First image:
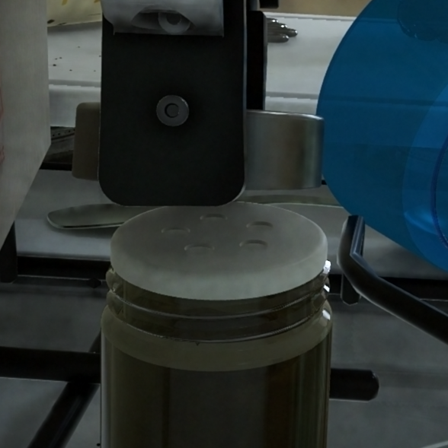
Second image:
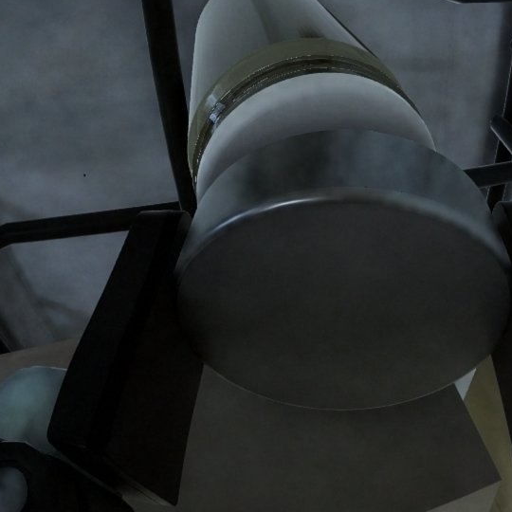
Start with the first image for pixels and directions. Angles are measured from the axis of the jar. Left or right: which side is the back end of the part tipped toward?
Right
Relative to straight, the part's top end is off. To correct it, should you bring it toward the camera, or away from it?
toward
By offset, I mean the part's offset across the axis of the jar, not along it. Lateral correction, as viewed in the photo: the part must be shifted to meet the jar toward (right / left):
Right
